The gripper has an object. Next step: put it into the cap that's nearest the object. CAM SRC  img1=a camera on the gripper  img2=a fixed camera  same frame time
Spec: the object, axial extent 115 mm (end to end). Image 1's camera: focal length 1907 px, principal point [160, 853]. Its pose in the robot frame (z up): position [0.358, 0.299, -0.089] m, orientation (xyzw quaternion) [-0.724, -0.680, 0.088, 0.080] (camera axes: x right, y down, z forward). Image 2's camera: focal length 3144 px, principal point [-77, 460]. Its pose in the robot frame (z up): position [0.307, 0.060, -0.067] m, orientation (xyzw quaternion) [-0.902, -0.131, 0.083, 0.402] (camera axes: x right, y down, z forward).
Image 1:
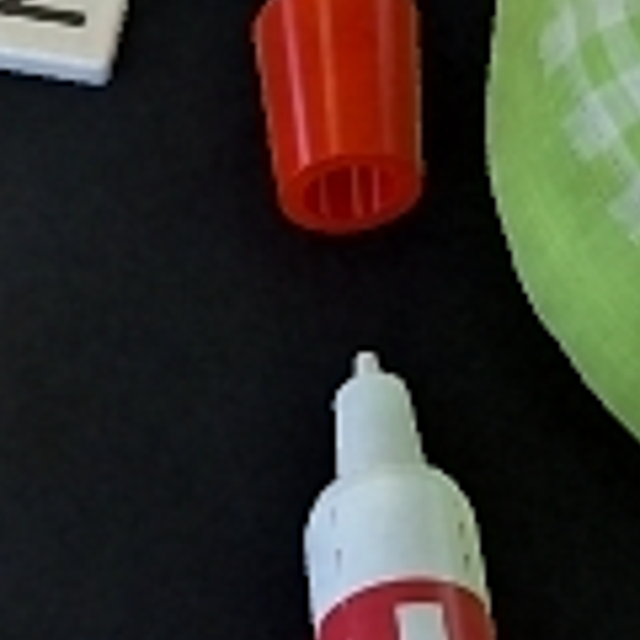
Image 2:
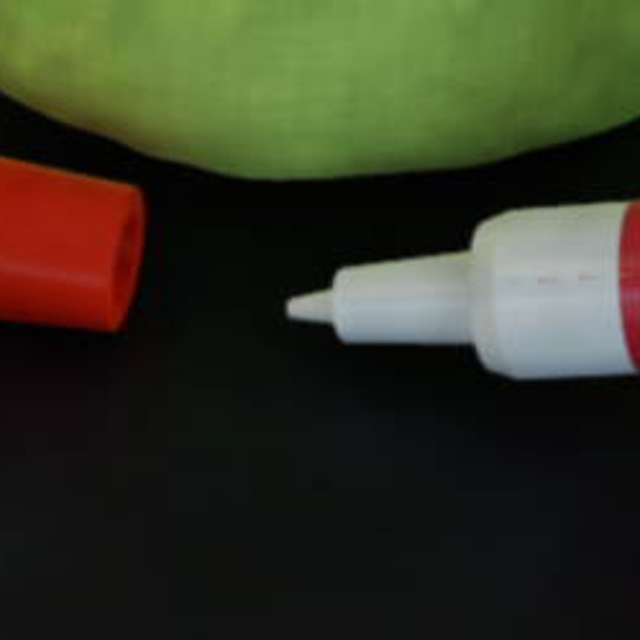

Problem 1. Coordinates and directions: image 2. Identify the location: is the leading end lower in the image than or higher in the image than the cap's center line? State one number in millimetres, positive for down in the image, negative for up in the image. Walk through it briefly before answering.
Leading end at [288, 308], cap at [126, 259]
Gap along the axis ≈ 18.2 mm
Pushed straight in, it lands at [127, 282]
Its miss has a component of 22.6 px down in the image
Scale that way ≈ 9.1 px/mm
Offset = 22.6 / 9.1 = 2.5 mm
Final answer: 2.5
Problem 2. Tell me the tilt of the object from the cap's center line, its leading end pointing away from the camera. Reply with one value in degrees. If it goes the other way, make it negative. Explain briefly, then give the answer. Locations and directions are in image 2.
If it were straight, the object would be seen about 81° from end-on
It's seen about 71° from end-on
Its back end leans 81 - 71 = 10° toward the camera, so its leading end points away from the camera
Final answer: 10
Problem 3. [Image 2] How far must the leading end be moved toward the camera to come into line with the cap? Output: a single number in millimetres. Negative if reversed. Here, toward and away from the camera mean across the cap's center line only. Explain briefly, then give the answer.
Image 2: leading end at [288, 308], cap at [126, 259]
Image 1: leading end at [365, 356], cap at [350, 194]
Let g be the gap along the axis, d the offset away from image 2's camera, and s the offset downward in image 2
s ≈ 2.5 mm
In image 2 it looks 18.4 mm out along the axis: 0.98 g + 0.2 d = 18.4
In image 1 it looks 0.0 mm across the axis (right is positive): 0.69 d - 0.73 s = 0.0
Solving: g = 18.2 mm, d = 2.6 mm
Final answer: 2.6
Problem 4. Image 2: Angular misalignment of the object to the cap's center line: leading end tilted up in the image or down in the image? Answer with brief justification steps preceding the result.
Leading end at [288, 308]
30 mm back along its center line: [560, 291]
If it were straight, that would be at [564, 353]
The difference has a component of 60.1 px up in the image
At about 9.48 px/mm, that's 60.1 / 9.48 = 6.3 mm
Its back end leans asin(6.3 / 30) = 12° that way, so its leading end points down in the image
Final answer: Down
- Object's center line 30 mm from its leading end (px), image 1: [394, 569]
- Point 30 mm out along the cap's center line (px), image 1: [373, 439]
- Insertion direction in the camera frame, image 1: [-0.06, -0.97, 0.23]
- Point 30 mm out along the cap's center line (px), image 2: [396, 303]
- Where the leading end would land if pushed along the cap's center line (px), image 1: [352, 211]
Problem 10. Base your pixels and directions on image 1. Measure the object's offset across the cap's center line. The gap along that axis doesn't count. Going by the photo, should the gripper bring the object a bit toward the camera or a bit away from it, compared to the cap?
A bit toward the camera, 3.6 mm.
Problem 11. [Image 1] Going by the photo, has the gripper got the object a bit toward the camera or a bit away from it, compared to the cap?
A bit away from the camera, 3.6 mm.
